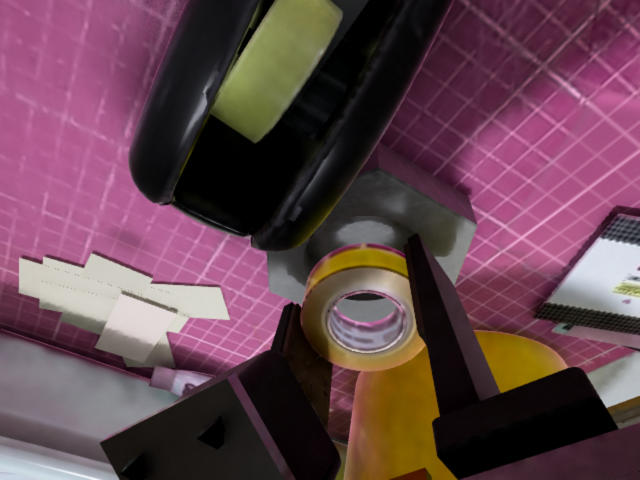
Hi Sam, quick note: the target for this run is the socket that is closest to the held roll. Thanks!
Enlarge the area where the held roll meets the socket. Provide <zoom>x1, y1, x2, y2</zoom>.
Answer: <zoom>260, 200, 460, 400</zoom>
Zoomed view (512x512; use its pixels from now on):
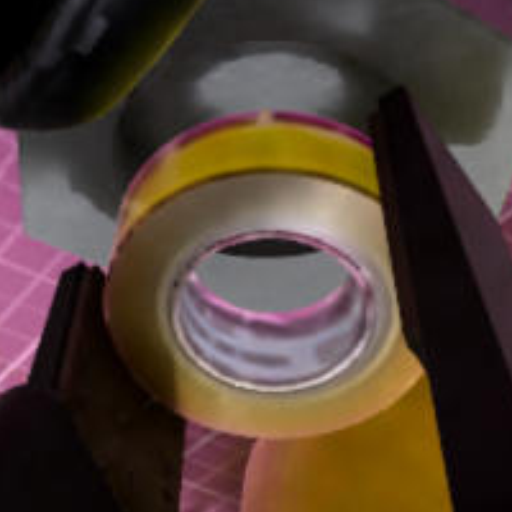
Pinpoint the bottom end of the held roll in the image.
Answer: (270, 245)
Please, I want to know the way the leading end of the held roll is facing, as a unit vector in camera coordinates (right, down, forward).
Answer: [0.09, -0.47, 0.88]
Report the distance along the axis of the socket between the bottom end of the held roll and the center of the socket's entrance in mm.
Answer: 14 mm
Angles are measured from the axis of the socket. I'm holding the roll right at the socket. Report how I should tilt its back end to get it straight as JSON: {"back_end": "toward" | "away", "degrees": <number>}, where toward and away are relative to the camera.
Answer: {"back_end": "away", "degrees": 15}
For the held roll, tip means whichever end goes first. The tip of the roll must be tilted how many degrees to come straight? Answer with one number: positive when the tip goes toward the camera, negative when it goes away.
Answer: +15°
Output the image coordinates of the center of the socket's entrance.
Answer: (266, 159)
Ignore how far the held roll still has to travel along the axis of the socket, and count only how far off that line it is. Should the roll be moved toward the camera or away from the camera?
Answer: toward the camera
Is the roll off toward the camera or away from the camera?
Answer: away from the camera
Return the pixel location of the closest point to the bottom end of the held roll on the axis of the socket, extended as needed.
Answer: (268, 229)
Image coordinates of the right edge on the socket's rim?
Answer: (425, 155)
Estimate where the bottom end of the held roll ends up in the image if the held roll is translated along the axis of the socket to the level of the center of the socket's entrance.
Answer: (268, 175)
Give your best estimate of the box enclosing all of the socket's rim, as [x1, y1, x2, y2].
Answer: [110, 40, 424, 258]
